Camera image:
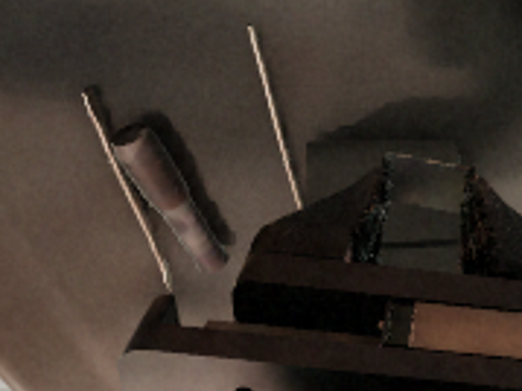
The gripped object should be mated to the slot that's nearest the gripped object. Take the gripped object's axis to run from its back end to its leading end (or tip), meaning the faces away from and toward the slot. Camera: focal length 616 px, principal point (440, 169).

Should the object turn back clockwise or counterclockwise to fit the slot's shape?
counterclockwise
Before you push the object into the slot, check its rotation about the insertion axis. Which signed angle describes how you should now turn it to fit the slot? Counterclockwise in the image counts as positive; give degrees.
+19°
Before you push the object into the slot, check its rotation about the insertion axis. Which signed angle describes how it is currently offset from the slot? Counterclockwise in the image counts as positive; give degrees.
-19°
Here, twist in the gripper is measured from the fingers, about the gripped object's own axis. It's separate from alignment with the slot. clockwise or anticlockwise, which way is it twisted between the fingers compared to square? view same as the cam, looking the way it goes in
clockwise
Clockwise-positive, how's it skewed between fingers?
+7°
